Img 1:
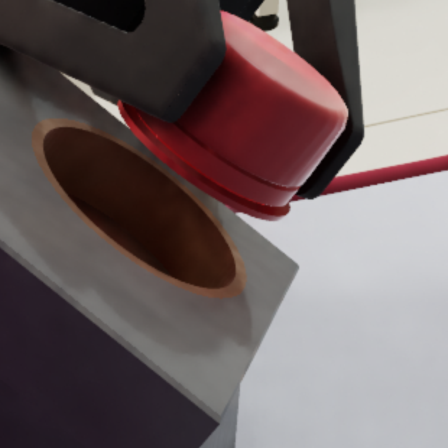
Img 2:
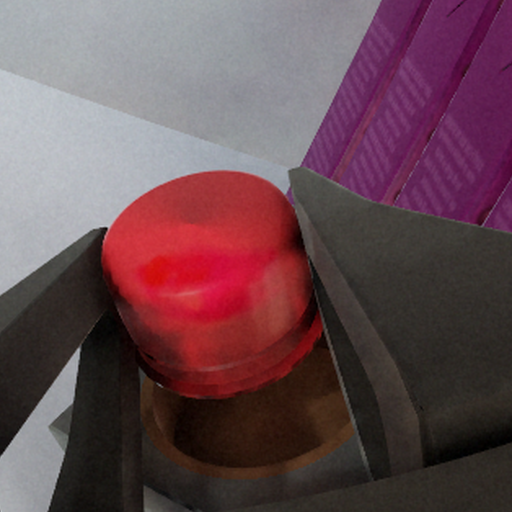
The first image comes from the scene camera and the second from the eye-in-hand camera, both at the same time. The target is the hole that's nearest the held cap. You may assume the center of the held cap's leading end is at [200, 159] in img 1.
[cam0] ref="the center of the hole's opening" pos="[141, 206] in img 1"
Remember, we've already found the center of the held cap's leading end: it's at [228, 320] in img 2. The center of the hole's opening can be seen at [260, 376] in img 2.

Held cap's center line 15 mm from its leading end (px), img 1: [254, 85]
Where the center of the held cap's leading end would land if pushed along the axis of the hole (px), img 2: [247, 371]
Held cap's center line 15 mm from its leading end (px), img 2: [203, 254]
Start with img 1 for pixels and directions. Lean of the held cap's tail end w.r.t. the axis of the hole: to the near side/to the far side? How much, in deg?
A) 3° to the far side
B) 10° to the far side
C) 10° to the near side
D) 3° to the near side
A
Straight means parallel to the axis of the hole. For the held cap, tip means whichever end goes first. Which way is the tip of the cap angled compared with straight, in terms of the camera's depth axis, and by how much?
Toward the camera, 3°
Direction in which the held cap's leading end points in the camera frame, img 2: [0.22, 0.87, 0.44]
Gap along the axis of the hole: 13 mm
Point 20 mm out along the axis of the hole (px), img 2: [230, 291]
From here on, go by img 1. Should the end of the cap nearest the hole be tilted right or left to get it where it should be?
left
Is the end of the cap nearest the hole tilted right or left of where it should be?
right
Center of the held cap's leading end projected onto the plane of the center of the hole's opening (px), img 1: [154, 216]
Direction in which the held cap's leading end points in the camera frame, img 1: [-0.56, 0.77, 0.31]
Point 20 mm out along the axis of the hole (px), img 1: [214, 114]
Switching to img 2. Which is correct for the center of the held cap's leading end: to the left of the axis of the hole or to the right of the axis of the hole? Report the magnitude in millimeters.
Left, 2 mm
